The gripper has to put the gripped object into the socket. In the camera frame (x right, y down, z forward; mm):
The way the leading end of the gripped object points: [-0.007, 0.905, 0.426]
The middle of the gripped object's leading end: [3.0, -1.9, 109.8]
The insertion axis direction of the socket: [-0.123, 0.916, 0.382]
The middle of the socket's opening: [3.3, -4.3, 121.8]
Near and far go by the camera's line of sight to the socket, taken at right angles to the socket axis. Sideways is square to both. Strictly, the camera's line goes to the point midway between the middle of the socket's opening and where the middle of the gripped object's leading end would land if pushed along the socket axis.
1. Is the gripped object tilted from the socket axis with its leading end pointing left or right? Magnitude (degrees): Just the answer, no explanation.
6° right

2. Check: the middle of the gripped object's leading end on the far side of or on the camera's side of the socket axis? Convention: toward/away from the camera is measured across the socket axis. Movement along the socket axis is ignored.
Camera's side

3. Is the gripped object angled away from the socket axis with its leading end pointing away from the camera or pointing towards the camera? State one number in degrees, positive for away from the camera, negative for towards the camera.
3
